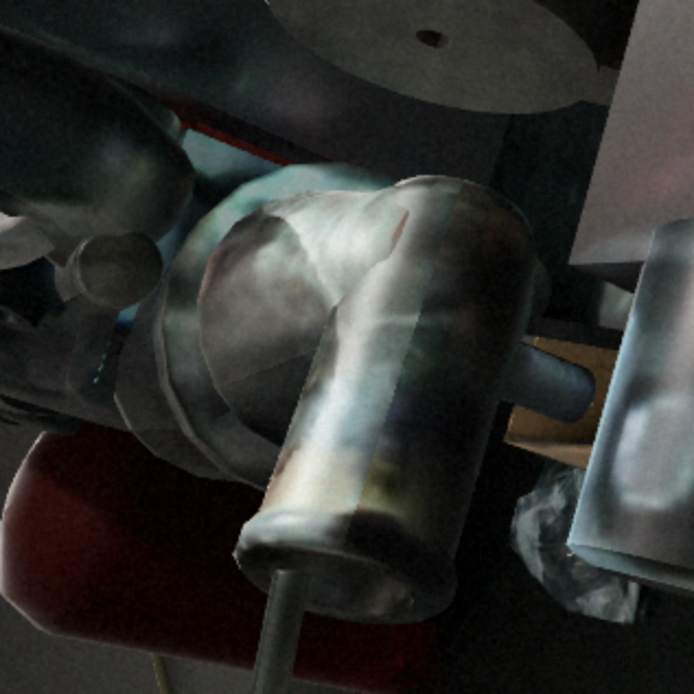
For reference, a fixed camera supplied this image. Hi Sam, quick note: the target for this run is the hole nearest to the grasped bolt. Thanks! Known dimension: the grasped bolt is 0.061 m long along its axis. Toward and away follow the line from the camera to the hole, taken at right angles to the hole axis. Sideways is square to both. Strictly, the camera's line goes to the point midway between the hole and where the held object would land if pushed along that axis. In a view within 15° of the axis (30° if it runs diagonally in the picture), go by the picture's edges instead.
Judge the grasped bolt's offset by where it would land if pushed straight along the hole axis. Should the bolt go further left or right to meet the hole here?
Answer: left
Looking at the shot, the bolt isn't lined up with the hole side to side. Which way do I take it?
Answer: Left
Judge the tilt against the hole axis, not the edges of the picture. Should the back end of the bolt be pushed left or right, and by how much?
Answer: Left, 5°
